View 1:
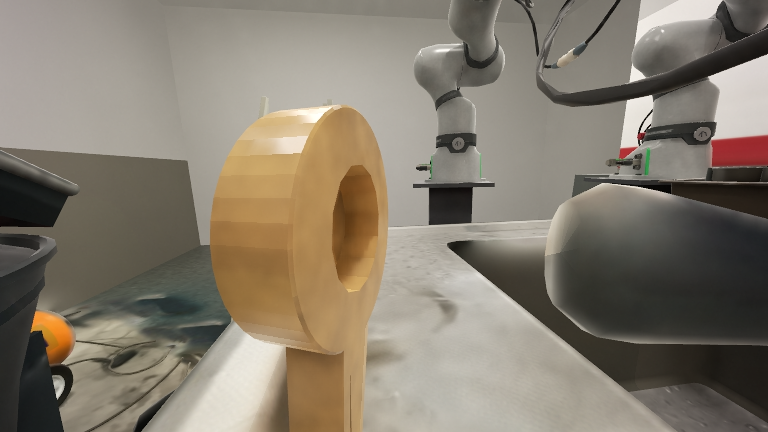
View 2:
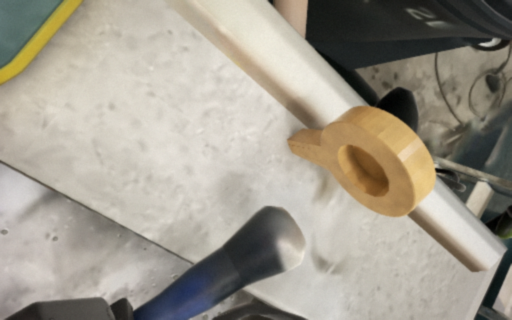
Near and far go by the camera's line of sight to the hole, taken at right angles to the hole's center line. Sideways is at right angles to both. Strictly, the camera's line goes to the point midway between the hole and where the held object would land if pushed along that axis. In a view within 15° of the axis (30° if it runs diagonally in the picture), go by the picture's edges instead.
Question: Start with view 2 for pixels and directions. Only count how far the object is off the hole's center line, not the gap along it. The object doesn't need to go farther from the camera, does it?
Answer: No, it doesn't.
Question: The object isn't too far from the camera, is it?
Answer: Yes, it is.
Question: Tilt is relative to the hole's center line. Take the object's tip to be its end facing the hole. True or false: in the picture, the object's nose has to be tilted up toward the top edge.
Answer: True
